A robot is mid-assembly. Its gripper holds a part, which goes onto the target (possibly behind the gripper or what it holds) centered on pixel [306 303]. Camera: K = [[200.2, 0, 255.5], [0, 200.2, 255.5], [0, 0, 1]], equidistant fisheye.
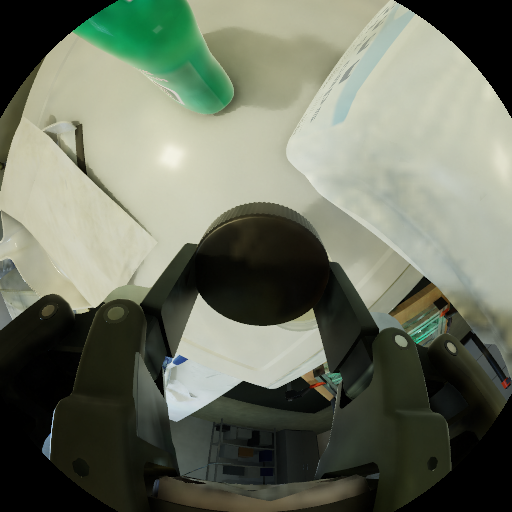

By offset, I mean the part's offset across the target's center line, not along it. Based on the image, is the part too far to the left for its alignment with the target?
Yes
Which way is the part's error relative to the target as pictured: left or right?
Left
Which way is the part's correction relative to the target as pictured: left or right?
Right
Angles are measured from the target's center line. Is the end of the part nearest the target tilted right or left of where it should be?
right
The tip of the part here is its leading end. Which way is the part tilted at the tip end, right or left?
Right
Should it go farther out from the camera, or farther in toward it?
Farther out from the camera, 31.9 mm.
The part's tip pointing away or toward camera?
toward
